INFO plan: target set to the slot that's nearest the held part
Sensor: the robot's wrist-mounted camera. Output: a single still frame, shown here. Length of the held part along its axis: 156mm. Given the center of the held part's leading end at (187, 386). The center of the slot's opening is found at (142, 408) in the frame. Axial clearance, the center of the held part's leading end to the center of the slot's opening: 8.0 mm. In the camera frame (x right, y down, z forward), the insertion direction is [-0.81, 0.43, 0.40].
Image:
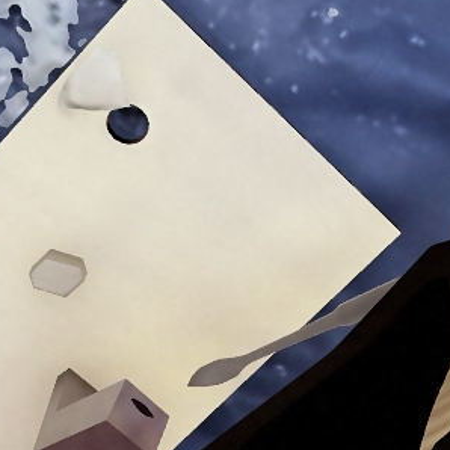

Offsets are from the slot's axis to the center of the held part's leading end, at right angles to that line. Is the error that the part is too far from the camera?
Yes
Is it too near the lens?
No
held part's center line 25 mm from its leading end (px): (260, 352)
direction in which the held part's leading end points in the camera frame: [-0.80, 0.43, 0.41]
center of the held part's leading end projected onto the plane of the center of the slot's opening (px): (166, 395)
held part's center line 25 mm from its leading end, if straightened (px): (261, 353)
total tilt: 1°
